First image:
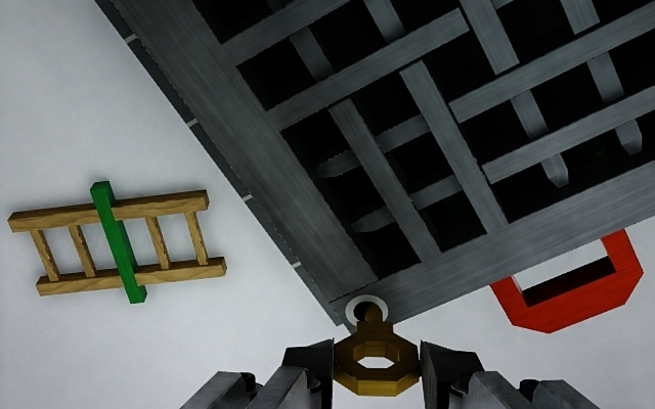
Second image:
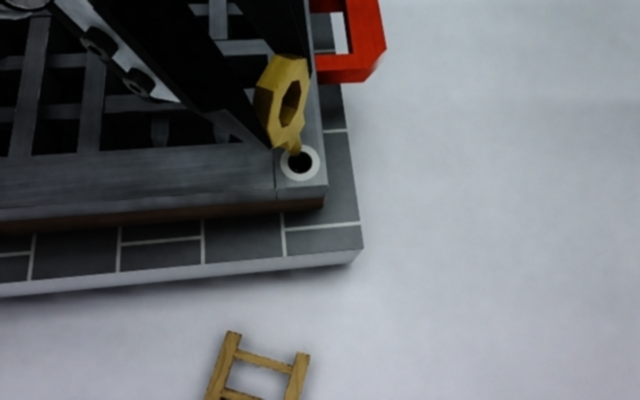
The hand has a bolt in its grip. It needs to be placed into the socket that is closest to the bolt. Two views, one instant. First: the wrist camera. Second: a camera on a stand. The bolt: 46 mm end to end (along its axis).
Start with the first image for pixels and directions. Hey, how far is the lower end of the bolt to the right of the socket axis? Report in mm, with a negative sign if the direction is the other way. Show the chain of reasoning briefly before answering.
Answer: Leading end at (373, 307), socket at (366, 311)
Gap along the axis ≈ 1.6 mm
Pushed straight in, it lands at (373, 304)
Its miss has a component of 7.0 px to the right
Scale that way ≈ 2.85 px/mm
Offset = 7.0 / 2.85 = 2.5 mm
Answer: 2.5

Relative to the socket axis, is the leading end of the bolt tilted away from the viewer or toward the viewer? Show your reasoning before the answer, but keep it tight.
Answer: If it were straight, the bolt would be seen about 38° from end-on
It's seen about 31° from end-on
Its tail end leans 38 - 31 = 7° toward the viewer, so its leading end points away from the viewer
Answer: Away

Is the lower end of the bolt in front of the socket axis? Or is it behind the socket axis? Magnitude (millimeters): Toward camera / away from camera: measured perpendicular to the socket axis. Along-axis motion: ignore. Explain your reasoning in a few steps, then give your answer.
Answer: The first image: leading end at (373, 307), socket at (366, 311)
The second image: leading end at (295, 152), socket at (300, 162)
Let g be the gap along the axis, d the offset away from the first image's camera, and s the offset to the right in the first image
s ≈ 2.4 mm
In the first image it looks -1.4 mm out along the axis: 0.63 g + 0.78 d - 0.01 s = -1.4
In the second image it looks -2.0 mm across the axis (right is positive): 0.93 d + 0.36 s = -2.0
Solving: g = 1.6 mm, d = -3.1 mm
Answer: 3.1 mm in front

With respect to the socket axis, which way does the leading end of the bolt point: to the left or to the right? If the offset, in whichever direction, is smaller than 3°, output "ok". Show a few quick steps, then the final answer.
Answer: Leading end at (373, 307)
30 mm back along its center line: (375, 357)
If it were straight, that would be at (376, 367)
The difference has a component of 0.1 px to the left
At about 3.21 px/mm, that's 0.1 / 3.21 = 0.0 mm
Its tail end leans asin(0.0 / 30) = 0° that way
Answer: ok

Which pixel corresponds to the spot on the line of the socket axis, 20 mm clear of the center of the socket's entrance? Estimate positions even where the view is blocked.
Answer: (367, 350)

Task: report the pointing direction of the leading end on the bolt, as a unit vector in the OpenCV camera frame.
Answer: [0.04, -0.39, 0.92]

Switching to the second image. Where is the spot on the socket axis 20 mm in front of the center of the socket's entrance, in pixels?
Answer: (300, 137)

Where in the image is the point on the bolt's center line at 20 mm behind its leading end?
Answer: (287, 123)

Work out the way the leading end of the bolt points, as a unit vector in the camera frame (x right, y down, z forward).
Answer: [0.06, 0.36, 0.93]

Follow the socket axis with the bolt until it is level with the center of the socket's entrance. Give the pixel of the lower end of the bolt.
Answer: (295, 154)
